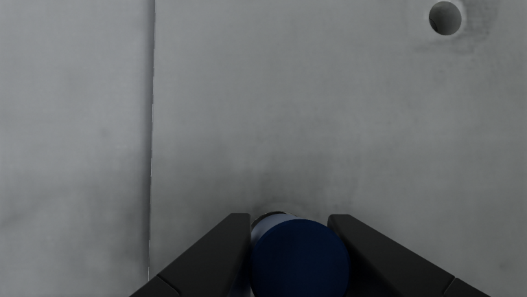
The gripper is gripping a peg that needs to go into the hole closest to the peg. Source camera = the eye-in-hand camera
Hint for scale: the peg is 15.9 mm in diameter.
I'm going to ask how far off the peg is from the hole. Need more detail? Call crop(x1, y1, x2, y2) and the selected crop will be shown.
crop(200, 107, 390, 297)
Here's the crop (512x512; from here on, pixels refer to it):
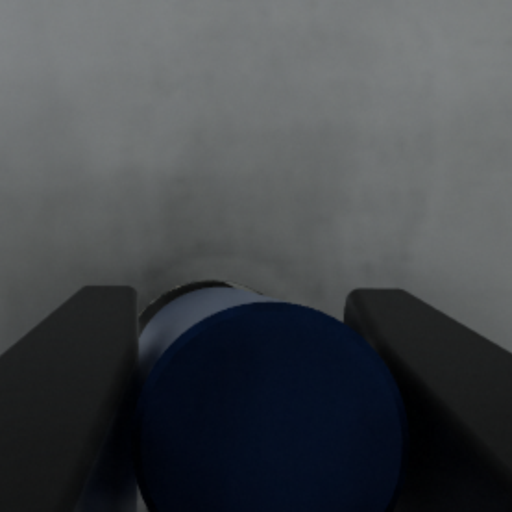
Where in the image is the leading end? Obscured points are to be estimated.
(219, 377)
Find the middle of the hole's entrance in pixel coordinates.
(212, 377)
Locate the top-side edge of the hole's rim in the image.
(212, 280)
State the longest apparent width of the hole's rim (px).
194 px
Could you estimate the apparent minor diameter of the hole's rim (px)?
186 px
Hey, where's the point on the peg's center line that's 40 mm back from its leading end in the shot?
(258, 426)
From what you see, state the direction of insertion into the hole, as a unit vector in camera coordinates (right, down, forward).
[-0.15, 0.06, 0.99]
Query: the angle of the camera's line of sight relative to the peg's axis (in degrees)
6°
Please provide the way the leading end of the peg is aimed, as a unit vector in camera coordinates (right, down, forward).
[-0.03, 0.10, 0.99]
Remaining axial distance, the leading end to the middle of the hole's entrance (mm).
Hard to tell from nearly end-on: about 0 to 13 mm. A side view would settle it.
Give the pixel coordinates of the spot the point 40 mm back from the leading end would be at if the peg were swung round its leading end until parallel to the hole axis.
(335, 449)
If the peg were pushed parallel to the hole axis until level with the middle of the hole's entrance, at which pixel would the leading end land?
(215, 374)
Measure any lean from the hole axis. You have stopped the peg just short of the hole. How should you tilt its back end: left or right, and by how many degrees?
Right, 7°
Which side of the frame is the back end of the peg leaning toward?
Left
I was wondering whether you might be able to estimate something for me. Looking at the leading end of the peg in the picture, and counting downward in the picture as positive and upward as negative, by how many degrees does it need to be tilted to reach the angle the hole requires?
-2°
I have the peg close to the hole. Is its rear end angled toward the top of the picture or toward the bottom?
Top
